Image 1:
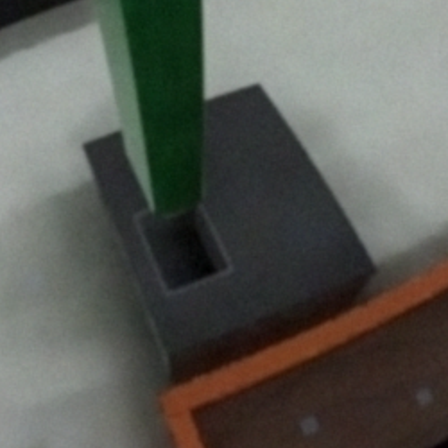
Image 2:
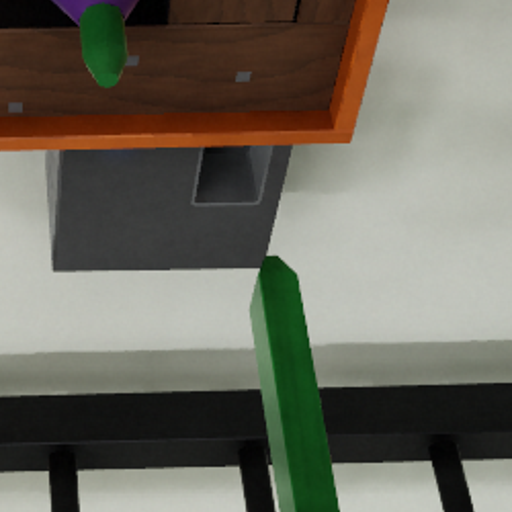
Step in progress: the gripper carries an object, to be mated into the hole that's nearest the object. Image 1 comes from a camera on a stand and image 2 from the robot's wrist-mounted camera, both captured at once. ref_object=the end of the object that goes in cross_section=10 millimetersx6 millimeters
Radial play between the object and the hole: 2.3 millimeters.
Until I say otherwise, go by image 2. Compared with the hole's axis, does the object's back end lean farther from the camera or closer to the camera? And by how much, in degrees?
0°
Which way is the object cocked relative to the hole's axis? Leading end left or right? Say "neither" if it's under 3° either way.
neither
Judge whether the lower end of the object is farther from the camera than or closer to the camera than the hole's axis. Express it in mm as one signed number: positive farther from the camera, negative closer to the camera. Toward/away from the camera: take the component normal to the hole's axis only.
-2
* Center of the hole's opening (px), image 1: (181, 242)
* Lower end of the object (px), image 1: (166, 197)
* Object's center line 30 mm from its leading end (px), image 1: (142, 0)
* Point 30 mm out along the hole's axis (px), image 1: (173, 127)
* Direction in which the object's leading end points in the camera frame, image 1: [0.17, 0.42, 0.89]
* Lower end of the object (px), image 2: (268, 265)
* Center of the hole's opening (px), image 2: (231, 175)
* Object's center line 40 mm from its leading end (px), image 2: (307, 500)
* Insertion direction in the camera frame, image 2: [-0.01, -0.76, 0.65]
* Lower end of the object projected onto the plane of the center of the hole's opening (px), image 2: (250, 162)
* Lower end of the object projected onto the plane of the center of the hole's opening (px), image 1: (173, 263)
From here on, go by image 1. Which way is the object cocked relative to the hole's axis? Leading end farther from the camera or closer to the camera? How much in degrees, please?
Closer, 1°
